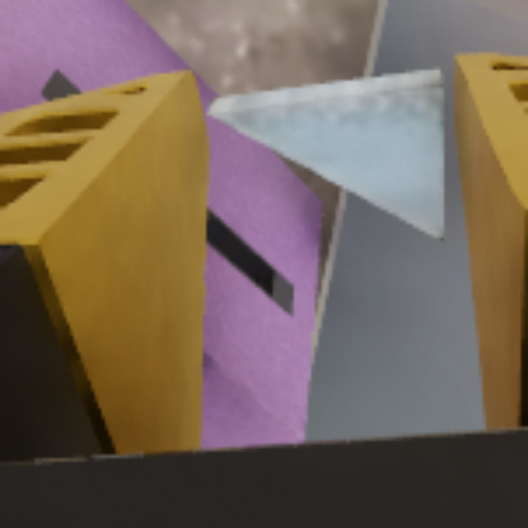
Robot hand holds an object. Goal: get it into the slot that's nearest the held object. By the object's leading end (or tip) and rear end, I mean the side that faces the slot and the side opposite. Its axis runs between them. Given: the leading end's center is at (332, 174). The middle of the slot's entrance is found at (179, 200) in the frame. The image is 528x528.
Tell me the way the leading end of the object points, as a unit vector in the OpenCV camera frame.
[-0.61, 0.63, 0.48]
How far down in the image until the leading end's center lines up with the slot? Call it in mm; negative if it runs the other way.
-9.0
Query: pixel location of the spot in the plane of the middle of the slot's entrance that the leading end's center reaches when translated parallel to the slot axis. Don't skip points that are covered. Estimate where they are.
(210, 247)
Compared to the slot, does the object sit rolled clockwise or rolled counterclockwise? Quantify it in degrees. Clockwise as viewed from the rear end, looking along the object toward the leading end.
counterclockwise, 7°
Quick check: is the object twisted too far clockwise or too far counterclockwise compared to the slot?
counterclockwise
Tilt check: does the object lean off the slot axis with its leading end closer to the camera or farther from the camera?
farther
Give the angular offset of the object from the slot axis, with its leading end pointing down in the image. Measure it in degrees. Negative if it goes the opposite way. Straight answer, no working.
9
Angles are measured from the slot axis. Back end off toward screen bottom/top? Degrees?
Toward screen top, 9°
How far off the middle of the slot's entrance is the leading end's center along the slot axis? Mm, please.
24.7 mm
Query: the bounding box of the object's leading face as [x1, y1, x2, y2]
[207, 98, 443, 242]
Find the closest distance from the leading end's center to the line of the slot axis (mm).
9.0 mm
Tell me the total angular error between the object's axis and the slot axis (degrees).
14°
